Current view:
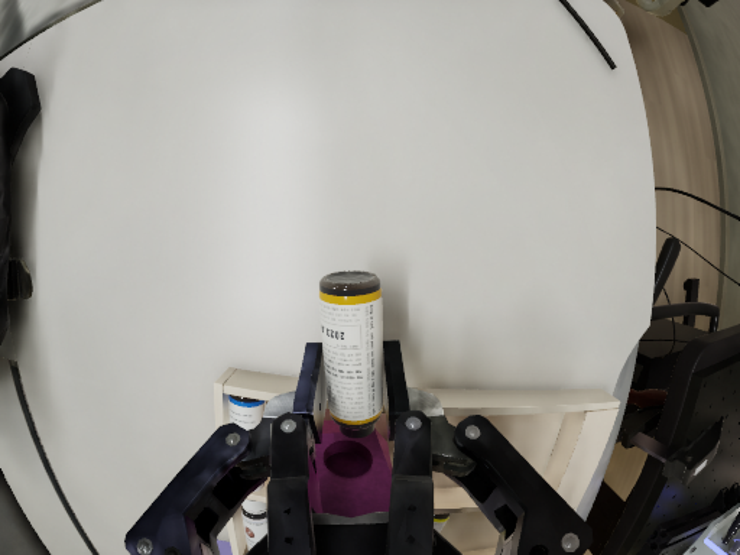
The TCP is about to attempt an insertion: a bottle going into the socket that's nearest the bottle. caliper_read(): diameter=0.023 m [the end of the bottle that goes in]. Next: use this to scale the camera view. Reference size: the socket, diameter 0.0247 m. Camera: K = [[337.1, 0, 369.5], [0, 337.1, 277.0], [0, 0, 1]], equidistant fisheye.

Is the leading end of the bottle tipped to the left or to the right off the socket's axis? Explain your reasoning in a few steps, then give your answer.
Leading end at x=356, y=426
50 mm back along its center line: x=351, y=326
If it were straight, that would be at x=370, y=334
The difference has a component of 19.5 px to the left
At about 2.64 px/mm, that's 19.5 / 2.64 = 7.4 mm
Its rear end leans asin(7.4 / 50) = 9° that way, so its leading end points to the right
Final answer: right

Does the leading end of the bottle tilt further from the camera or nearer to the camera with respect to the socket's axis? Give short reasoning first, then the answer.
If it were straight, the bottle would be seen about 43° from end-on
It's seen about 50° from end-on
Its rear end leans 50 - 43 = 7° further from the camera, so its leading end points nearer to the camera
Final answer: nearer
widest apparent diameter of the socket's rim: 50 px
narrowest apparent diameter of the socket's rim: 37 px
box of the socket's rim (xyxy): [323, 440, 372, 477]
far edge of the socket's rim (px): x=350, y=440
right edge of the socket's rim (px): x=372, y=461
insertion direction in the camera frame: [-0.12, 0.92, 0.36]
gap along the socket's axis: 24.2 mm
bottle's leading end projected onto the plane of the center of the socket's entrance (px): x=352, y=458
